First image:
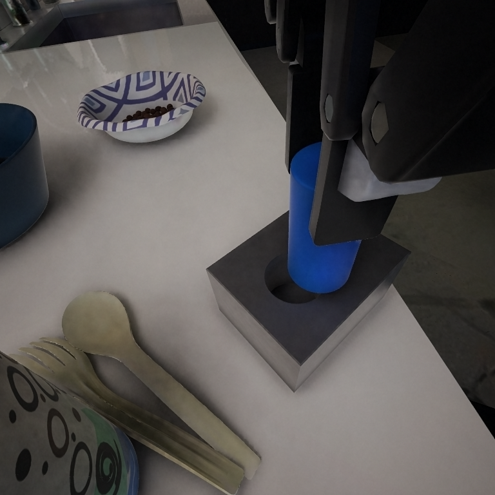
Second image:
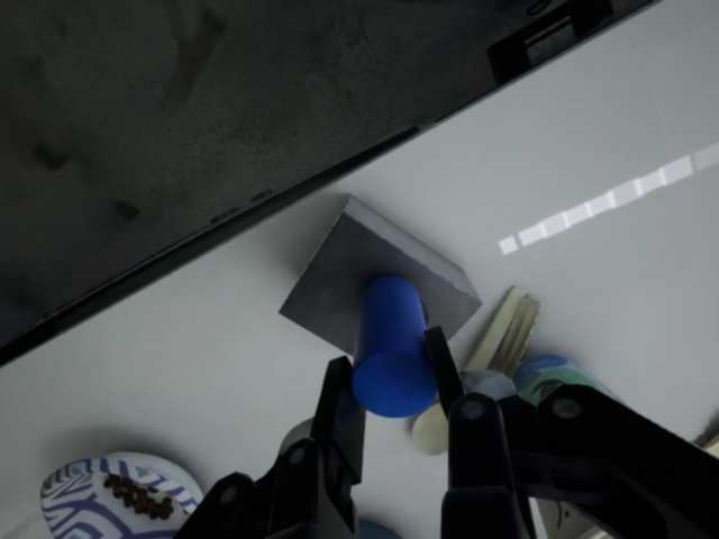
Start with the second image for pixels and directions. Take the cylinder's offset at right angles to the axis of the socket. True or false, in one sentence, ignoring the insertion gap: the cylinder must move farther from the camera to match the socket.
True, it must move farther from the camera.
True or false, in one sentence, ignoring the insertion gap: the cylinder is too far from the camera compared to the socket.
False, it is not too far from the camera.
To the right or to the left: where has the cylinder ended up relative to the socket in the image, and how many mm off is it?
To the left, 4.5 mm
